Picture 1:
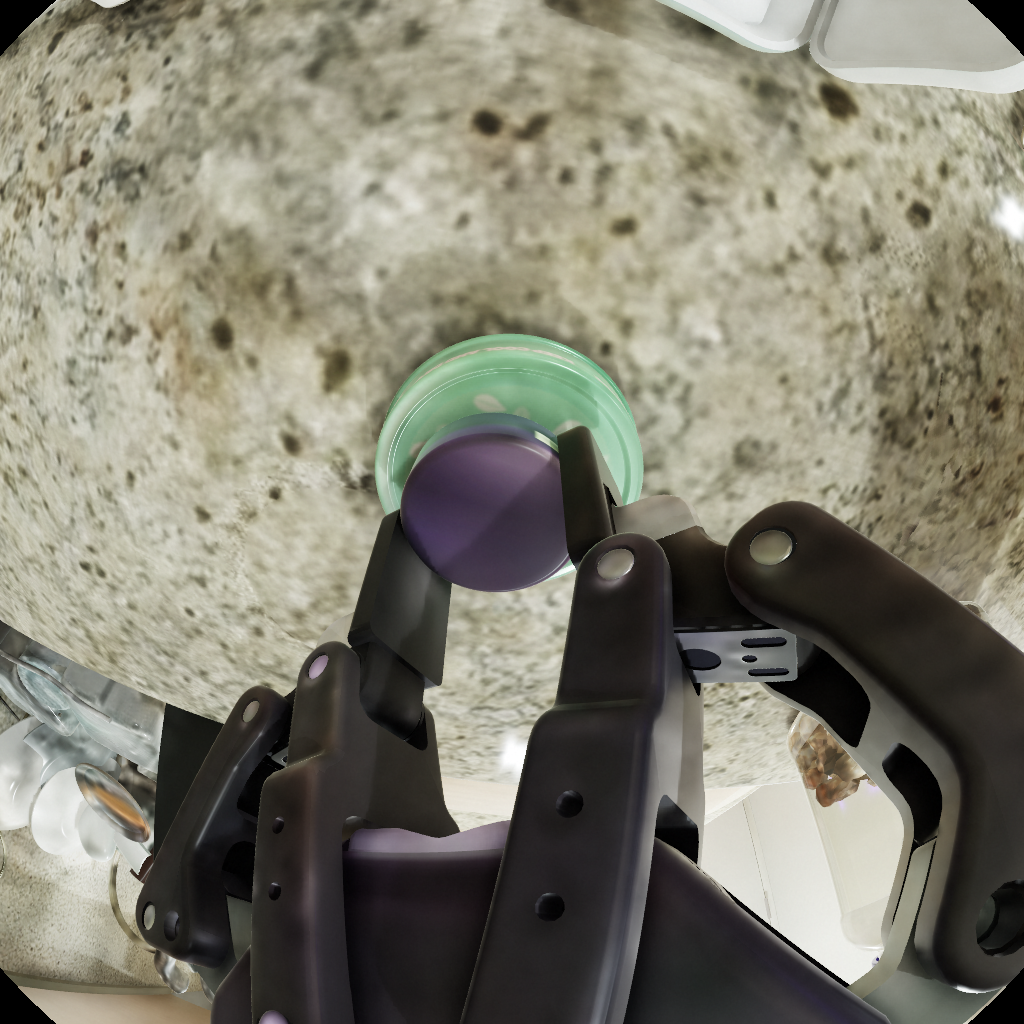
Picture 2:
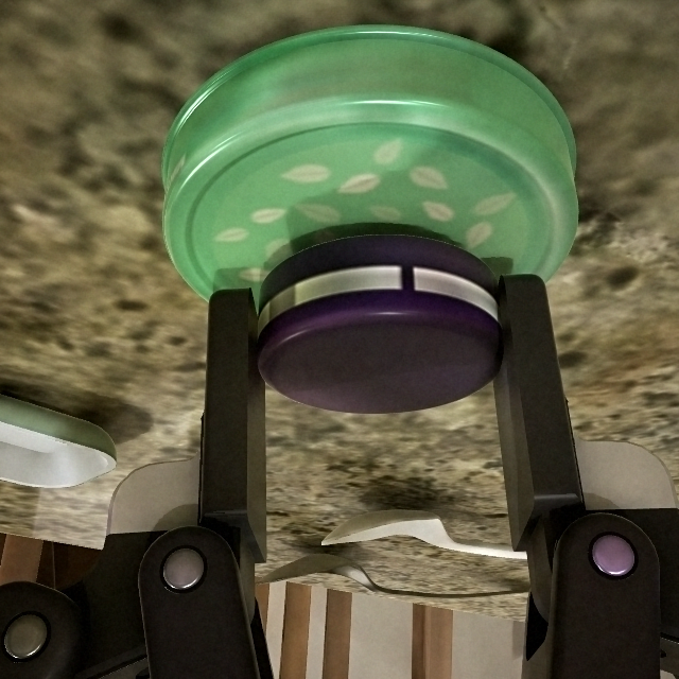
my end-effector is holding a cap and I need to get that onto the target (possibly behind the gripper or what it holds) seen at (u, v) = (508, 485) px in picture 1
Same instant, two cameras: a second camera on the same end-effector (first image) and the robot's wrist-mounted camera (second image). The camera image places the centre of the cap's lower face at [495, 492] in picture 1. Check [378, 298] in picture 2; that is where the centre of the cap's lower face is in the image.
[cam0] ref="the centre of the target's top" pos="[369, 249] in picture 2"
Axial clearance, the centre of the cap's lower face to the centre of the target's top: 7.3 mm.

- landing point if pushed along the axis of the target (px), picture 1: [496, 476]
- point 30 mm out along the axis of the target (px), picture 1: [506, 565]
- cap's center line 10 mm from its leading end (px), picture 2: [380, 352]
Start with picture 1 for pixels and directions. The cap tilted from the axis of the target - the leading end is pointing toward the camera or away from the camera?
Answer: away
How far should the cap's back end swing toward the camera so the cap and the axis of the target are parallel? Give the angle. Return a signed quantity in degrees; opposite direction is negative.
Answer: -2
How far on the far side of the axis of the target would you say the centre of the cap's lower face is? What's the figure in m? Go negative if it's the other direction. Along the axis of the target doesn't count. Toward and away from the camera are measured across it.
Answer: -0.002
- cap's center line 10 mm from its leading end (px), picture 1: [492, 515]
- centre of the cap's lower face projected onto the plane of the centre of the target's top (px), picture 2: [377, 261]
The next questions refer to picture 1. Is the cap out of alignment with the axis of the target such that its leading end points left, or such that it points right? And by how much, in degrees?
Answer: right, 2°
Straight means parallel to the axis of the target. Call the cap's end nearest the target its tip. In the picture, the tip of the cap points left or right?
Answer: right
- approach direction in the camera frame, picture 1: [0.01, -0.56, 0.83]
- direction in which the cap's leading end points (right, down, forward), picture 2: [-0.01, -0.90, 0.43]
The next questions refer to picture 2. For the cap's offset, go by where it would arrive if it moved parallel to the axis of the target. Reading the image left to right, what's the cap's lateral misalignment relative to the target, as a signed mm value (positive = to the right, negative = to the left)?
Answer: +1 mm
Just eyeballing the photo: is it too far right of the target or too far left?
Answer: It's too far right.
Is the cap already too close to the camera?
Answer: No
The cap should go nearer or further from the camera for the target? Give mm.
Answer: Nearer, 4 mm.
